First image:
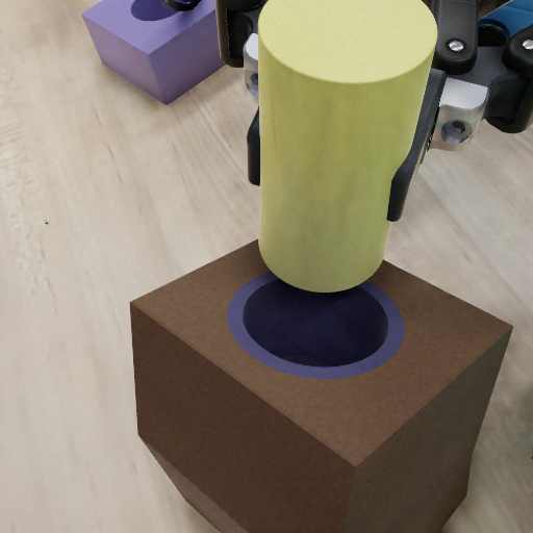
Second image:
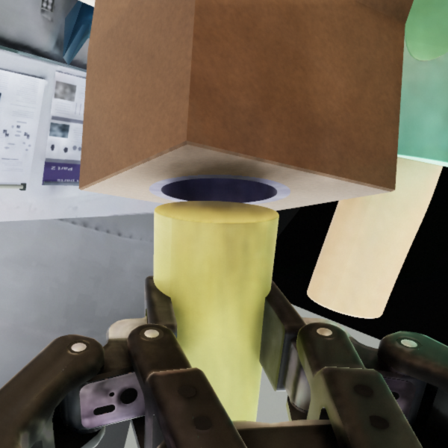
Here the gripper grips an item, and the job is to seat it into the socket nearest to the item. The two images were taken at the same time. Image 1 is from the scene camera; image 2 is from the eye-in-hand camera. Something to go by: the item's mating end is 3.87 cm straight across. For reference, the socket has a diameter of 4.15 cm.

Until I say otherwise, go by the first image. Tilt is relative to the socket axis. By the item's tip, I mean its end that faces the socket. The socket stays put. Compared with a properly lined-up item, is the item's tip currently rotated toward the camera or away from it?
The tip is rotated 20° away from the camera.

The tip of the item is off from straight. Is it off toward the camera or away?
away

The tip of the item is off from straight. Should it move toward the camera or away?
toward

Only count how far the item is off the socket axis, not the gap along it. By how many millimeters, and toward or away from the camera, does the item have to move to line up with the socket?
23.7 mm toward the camera.

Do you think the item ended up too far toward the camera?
No
